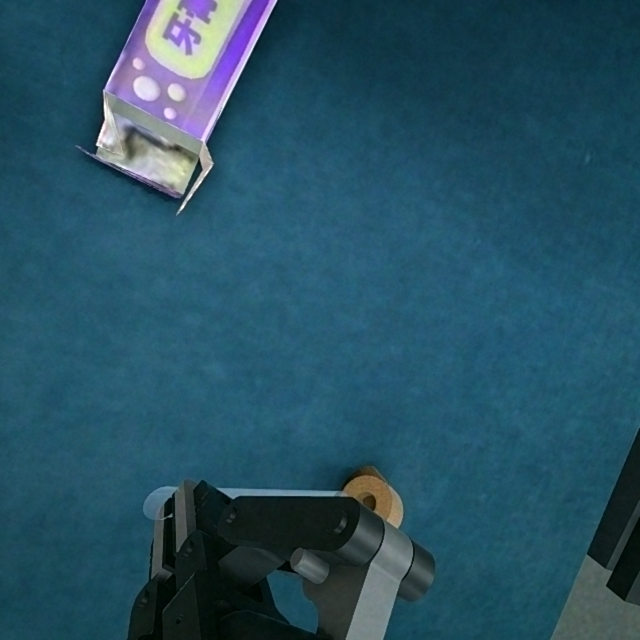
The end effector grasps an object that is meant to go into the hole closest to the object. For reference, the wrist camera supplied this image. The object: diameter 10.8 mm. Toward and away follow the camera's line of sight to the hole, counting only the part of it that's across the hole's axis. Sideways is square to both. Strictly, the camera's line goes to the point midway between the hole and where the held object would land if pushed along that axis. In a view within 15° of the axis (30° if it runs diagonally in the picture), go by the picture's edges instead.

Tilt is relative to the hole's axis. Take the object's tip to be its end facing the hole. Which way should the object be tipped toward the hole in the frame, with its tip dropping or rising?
dropping
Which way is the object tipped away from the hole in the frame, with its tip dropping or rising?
rising
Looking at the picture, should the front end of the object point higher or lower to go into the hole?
lower
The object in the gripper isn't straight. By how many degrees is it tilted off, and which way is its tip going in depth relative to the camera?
5.1°, tip away from the camera
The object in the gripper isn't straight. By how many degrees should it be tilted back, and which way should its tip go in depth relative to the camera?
5.1°, tip toward the camera
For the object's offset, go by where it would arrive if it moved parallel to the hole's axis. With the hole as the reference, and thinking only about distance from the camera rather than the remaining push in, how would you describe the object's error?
Further from the camera than the target
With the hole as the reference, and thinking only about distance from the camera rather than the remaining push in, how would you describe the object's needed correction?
Closer to the camera
